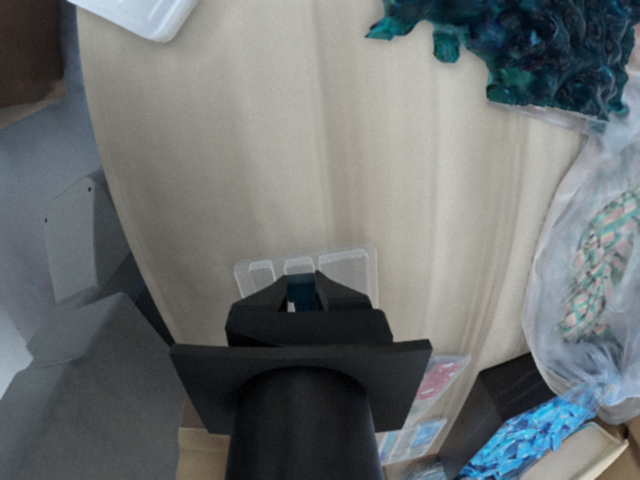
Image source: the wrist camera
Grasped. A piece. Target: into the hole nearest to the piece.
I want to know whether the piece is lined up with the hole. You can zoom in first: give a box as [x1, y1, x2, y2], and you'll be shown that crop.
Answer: [250, 240, 350, 340]
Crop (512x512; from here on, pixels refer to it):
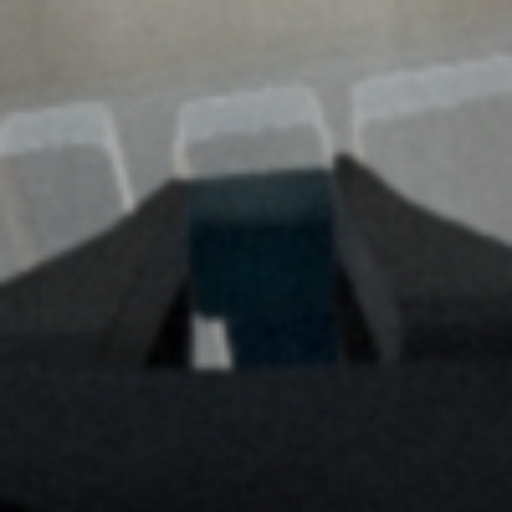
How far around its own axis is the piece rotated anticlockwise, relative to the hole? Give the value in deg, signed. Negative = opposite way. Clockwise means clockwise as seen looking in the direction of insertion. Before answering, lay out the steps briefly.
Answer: Across its leading end, its midline runs from (186, 225) to (333, 212)
Matched to the hole, that would run from (187, 231) to (333, 207)
So it's rolled about 6° clockwise
Answer: -6
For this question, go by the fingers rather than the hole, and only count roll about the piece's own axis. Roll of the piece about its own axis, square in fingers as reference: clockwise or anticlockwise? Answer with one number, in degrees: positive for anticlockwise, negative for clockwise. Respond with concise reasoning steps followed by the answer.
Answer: Across its leading end, its midline runs from (186, 225) to (333, 212)
Square in the fingers, that would run from (186, 224) to (333, 214)
So it's rolled about 2° anticlockwise
Answer: 2
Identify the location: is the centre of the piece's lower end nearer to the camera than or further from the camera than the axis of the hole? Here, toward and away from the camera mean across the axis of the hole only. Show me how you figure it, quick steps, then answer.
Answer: Leading end at (260, 219), hole at (261, 199)
Gap along the axis ≈ 7.9 mm
Pushed straight in, it lands at (257, 186)
Its miss has a component of 13.4 px nearer to the camera
Scale that way ≈ 5.79 px/mm
Offset = 13.4 / 5.79 = 2.3 mm
Answer: nearer
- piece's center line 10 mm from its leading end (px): (266, 271)
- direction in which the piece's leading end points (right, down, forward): [-0.12, -0.59, 0.80]
